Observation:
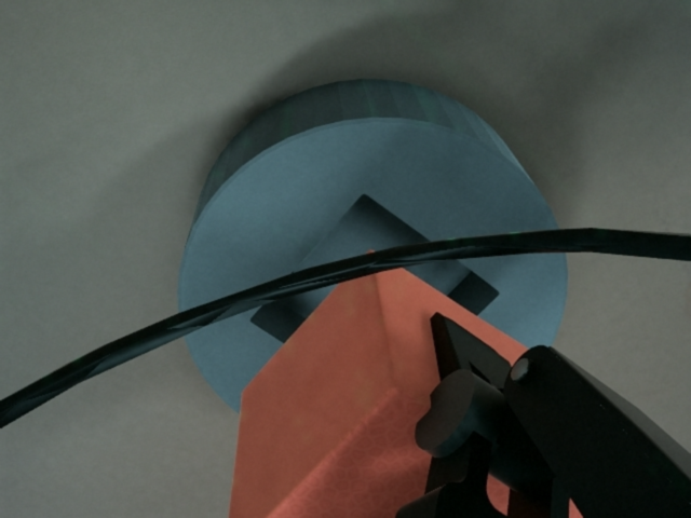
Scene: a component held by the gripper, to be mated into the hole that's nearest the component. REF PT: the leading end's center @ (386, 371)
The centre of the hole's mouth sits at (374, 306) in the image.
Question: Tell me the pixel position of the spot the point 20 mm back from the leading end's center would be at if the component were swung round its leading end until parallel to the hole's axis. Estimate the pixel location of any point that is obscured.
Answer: (394, 416)
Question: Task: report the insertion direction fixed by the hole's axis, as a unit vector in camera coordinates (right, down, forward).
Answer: [-0.05, -0.47, 0.88]
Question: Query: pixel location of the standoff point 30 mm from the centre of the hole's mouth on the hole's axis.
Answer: (383, 357)
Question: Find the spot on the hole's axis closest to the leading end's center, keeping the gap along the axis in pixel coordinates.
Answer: (387, 382)
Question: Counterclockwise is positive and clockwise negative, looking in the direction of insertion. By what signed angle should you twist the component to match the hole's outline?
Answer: -2°
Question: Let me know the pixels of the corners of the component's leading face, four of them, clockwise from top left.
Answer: (370, 242), (533, 351), (399, 478), (240, 391)
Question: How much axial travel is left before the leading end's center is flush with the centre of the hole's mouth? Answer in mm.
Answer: 42.5 mm
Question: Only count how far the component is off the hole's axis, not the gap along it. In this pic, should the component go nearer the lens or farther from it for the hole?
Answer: Farther
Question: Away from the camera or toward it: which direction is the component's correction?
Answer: Away from the camera.
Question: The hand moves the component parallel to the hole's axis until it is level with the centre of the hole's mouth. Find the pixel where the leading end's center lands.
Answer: (373, 296)
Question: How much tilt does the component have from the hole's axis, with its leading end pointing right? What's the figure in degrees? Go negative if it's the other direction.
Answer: 0
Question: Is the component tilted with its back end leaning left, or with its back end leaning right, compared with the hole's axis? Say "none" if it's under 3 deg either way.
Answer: none
